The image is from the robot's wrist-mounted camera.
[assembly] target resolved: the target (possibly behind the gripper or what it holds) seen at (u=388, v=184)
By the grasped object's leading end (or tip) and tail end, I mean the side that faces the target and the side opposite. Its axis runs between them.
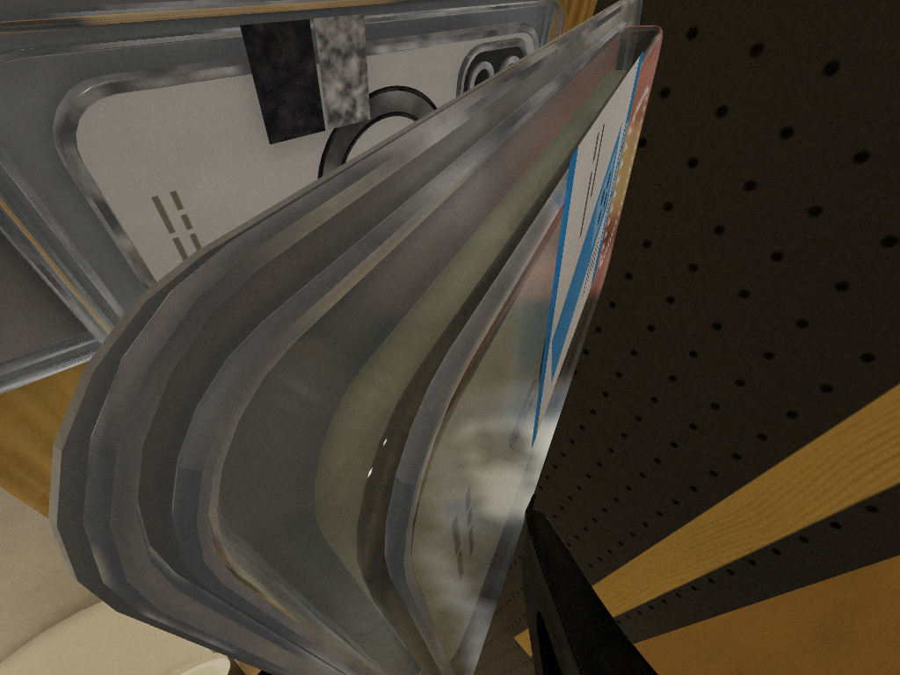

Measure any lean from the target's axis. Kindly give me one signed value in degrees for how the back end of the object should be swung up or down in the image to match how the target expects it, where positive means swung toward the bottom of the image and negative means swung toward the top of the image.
+20°
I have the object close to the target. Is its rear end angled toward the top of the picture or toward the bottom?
Top
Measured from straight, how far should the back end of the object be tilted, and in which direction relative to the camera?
9°, toward the camera
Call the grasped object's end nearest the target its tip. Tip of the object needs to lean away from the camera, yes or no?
Yes
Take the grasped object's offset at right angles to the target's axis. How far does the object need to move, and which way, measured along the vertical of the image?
5.8 mm toward the bottom
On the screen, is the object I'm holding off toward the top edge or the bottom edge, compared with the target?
top
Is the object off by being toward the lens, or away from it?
Away from the lens, 7.0 mm.
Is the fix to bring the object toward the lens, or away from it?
Toward the lens, 7.0 mm.
